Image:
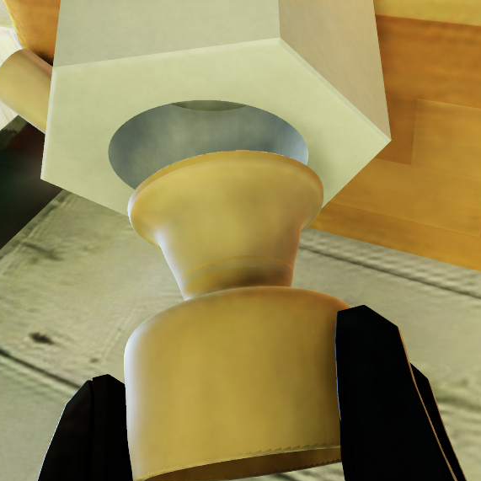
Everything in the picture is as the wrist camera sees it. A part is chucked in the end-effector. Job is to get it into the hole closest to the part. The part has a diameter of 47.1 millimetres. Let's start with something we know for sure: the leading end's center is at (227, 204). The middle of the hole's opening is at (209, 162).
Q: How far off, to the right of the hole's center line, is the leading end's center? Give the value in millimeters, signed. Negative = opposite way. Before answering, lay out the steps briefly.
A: Leading end at (227, 204), hole at (209, 162)
Gap along the axis ≈ 18.0 mm
Pushed straight in, it lands at (226, 135)
Its miss has a component of 16.7 px to the right
Scale that way ≈ 4.19 px/mm
Offset = 16.7 / 4.19 = 4.0 mm
Answer: 4.0

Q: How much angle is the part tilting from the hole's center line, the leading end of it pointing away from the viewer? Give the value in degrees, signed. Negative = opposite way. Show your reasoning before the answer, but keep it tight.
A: Leading end at (227, 204)
50 mm back along its center line: (256, 437)
If it were straight, that would be at (230, 439)
The difference has a component of 0.7 px toward the viewer
At about 0.62 px/mm, that's 0.7 / 0.62 = 1.1 mm
Its rear end leans asin(1.1 / 50) = 1° that way, so its leading end points away from the viewer
Answer: 1

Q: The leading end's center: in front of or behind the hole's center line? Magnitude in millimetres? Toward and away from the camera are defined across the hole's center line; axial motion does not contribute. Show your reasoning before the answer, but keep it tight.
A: Leading end at (227, 204), hole at (209, 162)
Gap along the axis ≈ 18.0 mm
Pushed straight in, it lands at (226, 135)
Its miss has a component of 26.8 px toward the viewer
Scale that way ≈ 2.32 px/mm
Offset = 26.8 / 2.32 = 11.6 mm
Answer: in front, 11.6 mm

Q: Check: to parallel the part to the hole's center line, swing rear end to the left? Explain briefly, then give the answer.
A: Leading end at (227, 204)
50 mm back along its center line: (256, 437)
If it were straight, that would be at (230, 439)
The difference has a component of 26.0 px to the right
At about 5.3 px/mm, that's 26.0 / 5.3 = 4.9 mm
Its rear end leans asin(4.9 / 50) = 6° that way, so its leading end points to the left
Answer: yes

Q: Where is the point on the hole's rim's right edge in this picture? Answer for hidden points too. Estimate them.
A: (307, 162)

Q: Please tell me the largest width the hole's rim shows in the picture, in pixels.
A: 200 px

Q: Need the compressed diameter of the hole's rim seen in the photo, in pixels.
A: 107 px

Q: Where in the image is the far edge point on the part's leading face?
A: (226, 246)

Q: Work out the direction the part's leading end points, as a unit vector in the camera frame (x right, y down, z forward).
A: [-0.13, -0.91, 0.38]
